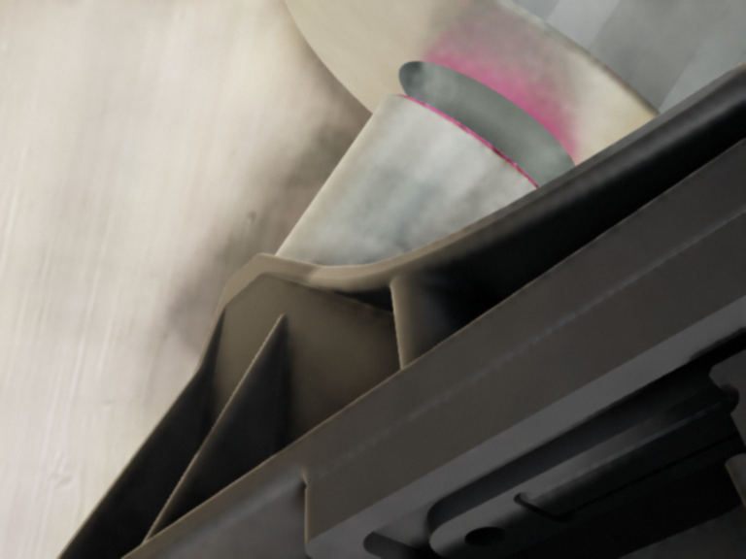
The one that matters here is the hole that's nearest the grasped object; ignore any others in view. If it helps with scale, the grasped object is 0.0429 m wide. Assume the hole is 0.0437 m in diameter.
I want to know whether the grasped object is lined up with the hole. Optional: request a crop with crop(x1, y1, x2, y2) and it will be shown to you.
crop(190, 0, 560, 370)
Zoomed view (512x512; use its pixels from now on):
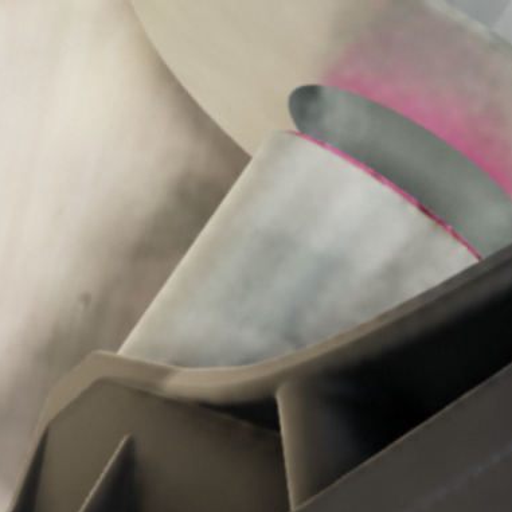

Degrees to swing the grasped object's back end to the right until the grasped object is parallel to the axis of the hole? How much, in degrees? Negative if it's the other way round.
1

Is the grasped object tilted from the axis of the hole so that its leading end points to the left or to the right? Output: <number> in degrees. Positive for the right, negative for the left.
1

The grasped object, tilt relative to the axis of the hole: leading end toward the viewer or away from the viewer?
toward

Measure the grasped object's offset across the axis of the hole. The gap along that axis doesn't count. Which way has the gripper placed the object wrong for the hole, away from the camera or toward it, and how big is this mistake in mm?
Away from the camera, 4 mm.
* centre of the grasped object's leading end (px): (387, 209)
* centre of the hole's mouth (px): (408, 180)
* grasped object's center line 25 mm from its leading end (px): (293, 341)
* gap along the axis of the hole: 5 mm
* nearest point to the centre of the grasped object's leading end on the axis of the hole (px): (391, 204)
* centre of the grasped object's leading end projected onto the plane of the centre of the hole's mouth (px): (403, 185)
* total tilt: 6°
